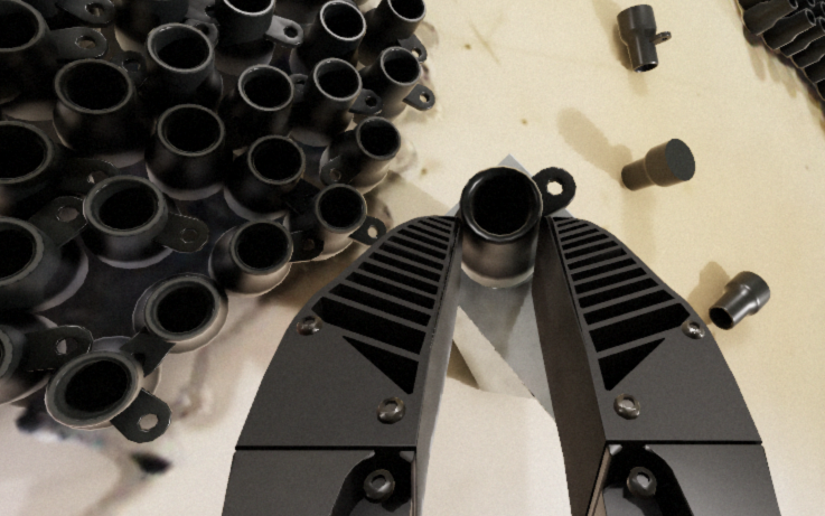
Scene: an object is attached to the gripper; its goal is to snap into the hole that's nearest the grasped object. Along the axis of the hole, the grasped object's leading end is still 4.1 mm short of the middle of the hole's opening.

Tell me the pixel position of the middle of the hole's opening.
(503, 243)
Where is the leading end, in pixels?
(499, 243)
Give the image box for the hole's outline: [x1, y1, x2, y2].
[460, 199, 547, 288]
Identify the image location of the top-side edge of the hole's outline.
(504, 199)
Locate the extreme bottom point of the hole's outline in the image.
(502, 289)
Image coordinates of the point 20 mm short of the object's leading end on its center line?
(500, 226)
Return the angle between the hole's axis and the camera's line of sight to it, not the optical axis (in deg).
16
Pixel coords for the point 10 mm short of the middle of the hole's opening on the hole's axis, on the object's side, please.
(495, 238)
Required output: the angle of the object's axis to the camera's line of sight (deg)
12
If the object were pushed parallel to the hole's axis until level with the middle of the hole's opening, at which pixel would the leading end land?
(502, 245)
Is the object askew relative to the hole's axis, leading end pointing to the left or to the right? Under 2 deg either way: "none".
left
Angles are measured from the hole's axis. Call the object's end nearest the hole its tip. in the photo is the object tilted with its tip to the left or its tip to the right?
left
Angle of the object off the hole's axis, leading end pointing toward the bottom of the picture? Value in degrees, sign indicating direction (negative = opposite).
3
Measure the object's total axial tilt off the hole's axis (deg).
14
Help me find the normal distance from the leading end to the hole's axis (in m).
0.0007
